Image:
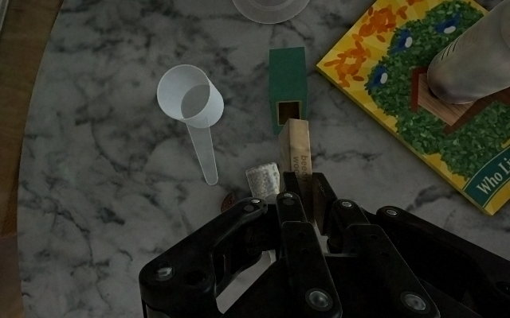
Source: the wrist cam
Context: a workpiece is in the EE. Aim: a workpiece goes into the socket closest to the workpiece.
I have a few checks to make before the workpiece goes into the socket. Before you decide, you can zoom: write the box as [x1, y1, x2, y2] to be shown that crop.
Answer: [220, 70, 360, 210]
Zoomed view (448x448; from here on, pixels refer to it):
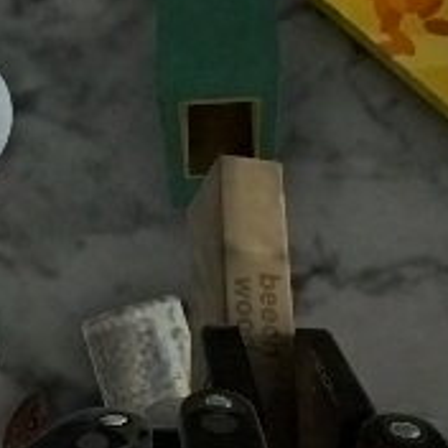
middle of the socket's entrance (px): (220, 140)
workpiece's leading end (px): (231, 185)
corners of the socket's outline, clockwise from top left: (182, 105), (256, 101), (254, 172), (188, 175)
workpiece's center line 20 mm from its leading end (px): (235, 264)
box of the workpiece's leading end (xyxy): [186, 152, 282, 215]
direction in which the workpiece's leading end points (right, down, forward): [0.02, -0.91, 0.42]
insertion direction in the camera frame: [0.03, -0.88, 0.47]
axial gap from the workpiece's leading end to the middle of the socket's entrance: 16.3 mm
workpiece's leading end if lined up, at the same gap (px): (222, 196)
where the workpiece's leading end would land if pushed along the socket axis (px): (229, 129)
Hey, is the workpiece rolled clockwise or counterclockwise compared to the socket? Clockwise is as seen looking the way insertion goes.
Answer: clockwise
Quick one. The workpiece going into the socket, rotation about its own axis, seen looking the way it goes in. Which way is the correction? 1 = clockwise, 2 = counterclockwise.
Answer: 2
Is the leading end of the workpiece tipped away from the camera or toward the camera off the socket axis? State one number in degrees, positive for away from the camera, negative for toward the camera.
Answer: -4
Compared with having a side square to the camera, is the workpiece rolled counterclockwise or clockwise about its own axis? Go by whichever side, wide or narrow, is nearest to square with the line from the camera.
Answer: clockwise
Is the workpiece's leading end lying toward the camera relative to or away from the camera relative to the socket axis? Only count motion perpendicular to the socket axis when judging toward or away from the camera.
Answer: toward
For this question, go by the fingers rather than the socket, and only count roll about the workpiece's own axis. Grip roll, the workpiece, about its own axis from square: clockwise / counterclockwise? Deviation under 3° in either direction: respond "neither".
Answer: clockwise
